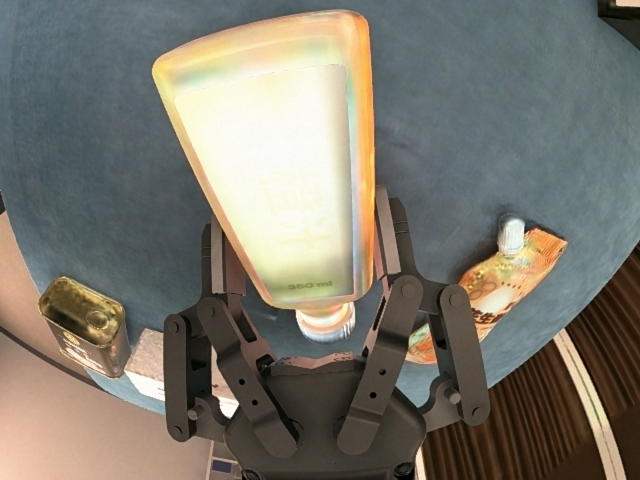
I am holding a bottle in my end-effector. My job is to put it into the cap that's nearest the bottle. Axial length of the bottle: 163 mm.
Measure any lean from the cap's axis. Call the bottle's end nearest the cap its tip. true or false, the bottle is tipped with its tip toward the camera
false
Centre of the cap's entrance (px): [324, 308]
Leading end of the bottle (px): [323, 305]
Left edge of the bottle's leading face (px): [299, 309]
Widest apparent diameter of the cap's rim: 54 px
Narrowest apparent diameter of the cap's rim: 41 px
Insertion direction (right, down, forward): [0.13, 0.79, 0.60]
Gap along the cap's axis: 4.3 mm
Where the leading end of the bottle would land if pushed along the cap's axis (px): [324, 309]
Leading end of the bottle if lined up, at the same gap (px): [323, 305]
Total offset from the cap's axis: 0.4 mm
